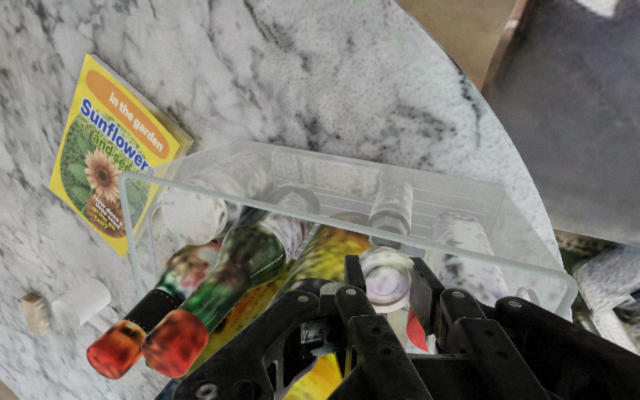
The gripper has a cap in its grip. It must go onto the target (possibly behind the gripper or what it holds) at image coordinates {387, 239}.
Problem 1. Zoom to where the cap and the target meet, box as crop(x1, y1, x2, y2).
crop(320, 180, 430, 290)
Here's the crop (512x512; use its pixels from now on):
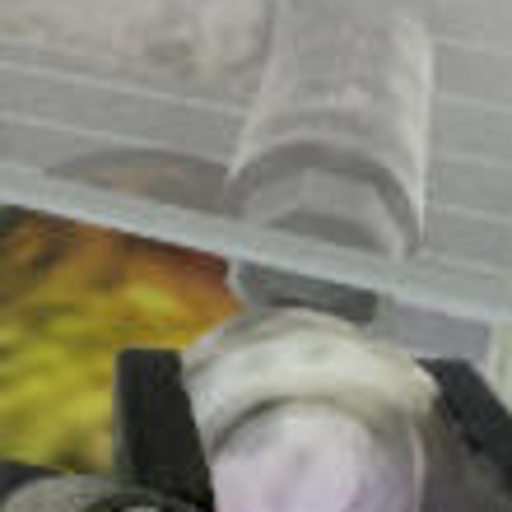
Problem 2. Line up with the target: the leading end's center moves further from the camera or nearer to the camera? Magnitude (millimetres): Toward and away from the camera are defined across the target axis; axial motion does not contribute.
Further, 0.8 mm
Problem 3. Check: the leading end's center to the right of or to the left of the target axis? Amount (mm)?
Left, 0.7 mm
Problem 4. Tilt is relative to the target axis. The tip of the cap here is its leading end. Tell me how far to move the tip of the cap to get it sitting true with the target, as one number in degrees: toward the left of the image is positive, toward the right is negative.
-15.8°
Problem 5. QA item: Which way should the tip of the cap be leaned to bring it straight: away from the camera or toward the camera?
The tip should be leaned 5.7° toward the camera.
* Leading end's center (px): [277, 418]
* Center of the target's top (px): [312, 275]
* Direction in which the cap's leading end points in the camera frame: [0.00, -0.32, 0.95]
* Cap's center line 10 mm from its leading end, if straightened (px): [266, 470]
